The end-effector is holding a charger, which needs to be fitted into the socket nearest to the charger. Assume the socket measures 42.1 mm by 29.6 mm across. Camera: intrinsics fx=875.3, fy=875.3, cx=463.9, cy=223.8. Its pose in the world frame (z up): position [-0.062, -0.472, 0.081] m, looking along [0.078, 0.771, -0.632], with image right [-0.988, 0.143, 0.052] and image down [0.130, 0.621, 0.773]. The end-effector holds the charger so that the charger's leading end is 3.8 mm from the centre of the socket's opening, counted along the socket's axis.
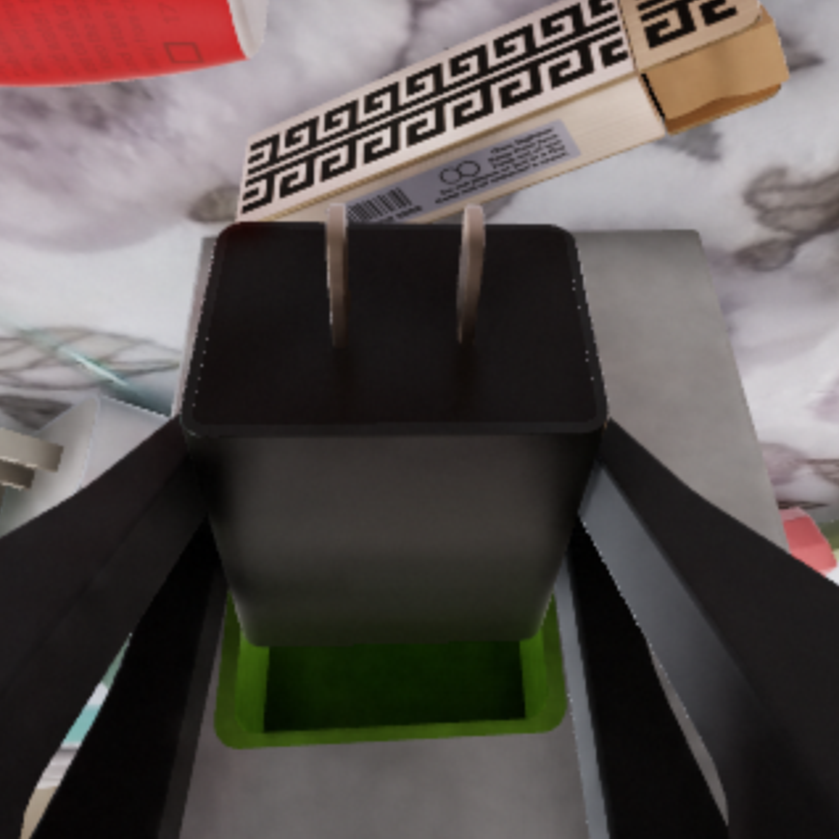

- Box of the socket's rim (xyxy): [231, 502, 550, 734]
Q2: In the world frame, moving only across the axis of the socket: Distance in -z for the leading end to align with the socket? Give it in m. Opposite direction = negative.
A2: -0.0078
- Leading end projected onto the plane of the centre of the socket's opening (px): (395, 552)
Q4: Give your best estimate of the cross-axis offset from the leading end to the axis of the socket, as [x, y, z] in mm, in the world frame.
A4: [0.4, -0.1, 7.8]
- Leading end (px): (395, 543)
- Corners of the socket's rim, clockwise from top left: (253, 511), (528, 502), (550, 717), (231, 734)
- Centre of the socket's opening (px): (392, 608)
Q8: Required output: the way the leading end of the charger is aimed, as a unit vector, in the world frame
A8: [0.21, 0.97, 0.11]
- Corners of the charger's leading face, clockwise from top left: (263, 458), (524, 455), (545, 641), (239, 650)
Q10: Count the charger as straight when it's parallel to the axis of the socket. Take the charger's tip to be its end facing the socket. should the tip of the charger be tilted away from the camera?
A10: yes
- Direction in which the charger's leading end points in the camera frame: [-0.06, 0.71, 0.70]
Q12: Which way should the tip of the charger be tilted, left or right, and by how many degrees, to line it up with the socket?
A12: Right, 2 degrees
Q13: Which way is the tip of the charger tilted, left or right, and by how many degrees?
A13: Left, 2 degrees
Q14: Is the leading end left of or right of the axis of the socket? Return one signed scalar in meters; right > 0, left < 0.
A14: 0.0008
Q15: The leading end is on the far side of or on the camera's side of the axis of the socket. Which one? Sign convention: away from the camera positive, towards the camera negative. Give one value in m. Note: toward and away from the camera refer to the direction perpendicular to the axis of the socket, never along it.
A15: 0.0078
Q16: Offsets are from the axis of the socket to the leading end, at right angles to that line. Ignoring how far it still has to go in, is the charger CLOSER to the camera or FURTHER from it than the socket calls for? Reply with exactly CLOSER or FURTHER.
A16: FURTHER
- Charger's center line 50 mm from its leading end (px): (398, 326)
